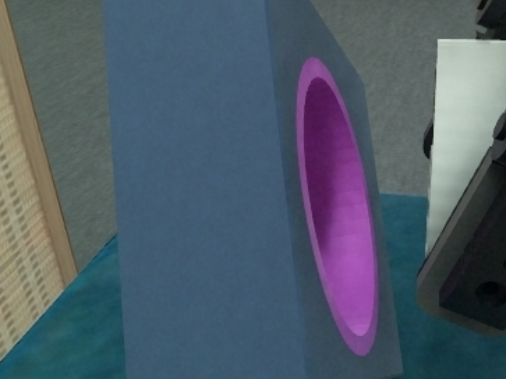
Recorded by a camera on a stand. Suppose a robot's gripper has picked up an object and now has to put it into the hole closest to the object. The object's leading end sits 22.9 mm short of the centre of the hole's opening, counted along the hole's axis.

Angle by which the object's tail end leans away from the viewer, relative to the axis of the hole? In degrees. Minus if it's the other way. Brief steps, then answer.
If it were straight, the object would be seen about 85° from end-on
It's seen about 90° from end-on
Its tail end leans 90 - 85 = 5° away from the viewer, so its leading end points toward the viewer
Answer: 5
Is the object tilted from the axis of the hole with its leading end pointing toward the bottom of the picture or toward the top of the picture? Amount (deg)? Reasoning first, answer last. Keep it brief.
Leading end at [430, 175]
10 mm back along its center line: [471, 177]
If it were straight, that would be at [471, 167]
The difference has a component of 9.1 px toward the bottom of the picture
At about 4.14 px/mm, that's 9.1 / 4.14 = 2.2 mm
Its tail end leans asin(2.2 / 10) = 13° that way, so its leading end points toward the top of the picture
Answer: up, 13 degrees
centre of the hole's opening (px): [343, 205]
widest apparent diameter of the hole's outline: 262 px
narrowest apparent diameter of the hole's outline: 56 px
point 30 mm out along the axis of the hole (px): [462, 185]
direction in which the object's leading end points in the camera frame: [-0.99, -0.05, 0.13]
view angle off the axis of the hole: 78 degrees
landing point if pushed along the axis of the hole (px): [339, 191]
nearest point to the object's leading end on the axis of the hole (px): [433, 190]
